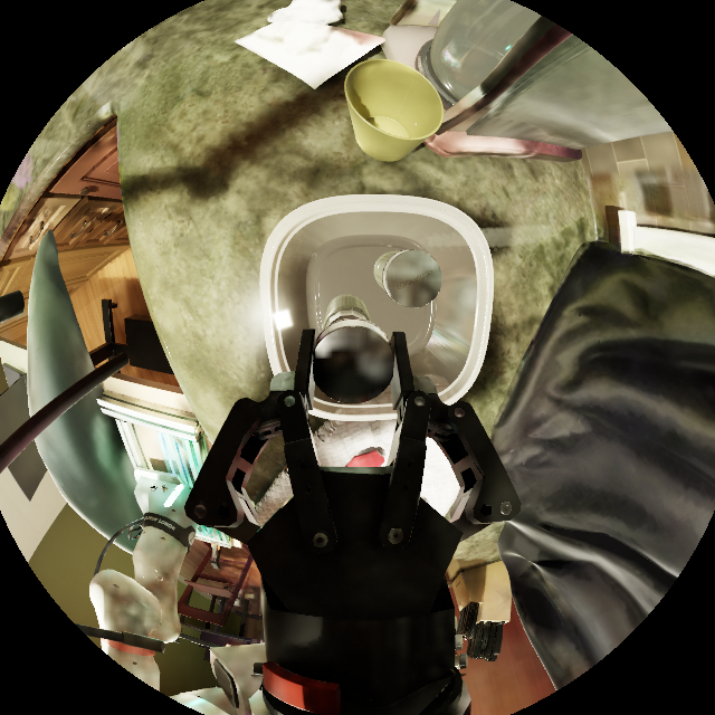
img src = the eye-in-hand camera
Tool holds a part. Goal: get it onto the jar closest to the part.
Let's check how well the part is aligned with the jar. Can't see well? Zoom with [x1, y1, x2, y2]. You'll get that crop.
[290, 270, 440, 420]
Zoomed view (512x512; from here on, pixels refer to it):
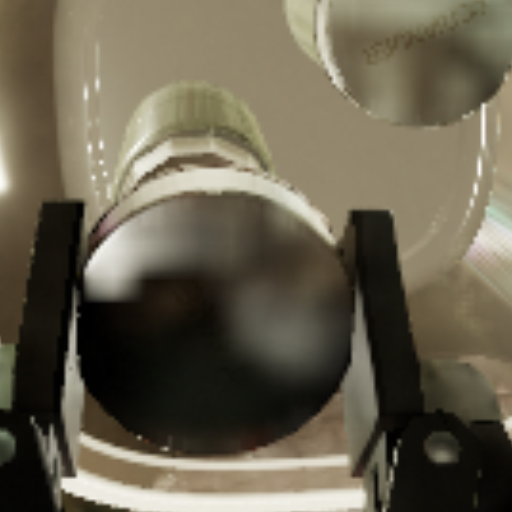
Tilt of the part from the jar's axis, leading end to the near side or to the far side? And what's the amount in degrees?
1.6° to the far side
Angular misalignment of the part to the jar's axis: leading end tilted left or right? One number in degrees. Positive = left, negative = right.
-0.9
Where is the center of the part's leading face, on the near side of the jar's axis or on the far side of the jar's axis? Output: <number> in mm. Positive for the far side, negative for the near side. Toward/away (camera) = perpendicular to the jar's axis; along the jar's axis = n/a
-6.5
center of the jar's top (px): x=198, y=228
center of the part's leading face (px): x=212, y=297
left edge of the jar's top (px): x=113, y=235
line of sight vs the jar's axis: 17.9°
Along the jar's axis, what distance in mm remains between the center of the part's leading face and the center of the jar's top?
Hard to tell from this far: about 50 to 71 mm. A closer look would help.
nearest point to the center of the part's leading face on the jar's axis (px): x=205, y=334
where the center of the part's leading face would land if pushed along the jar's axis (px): x=202, y=199
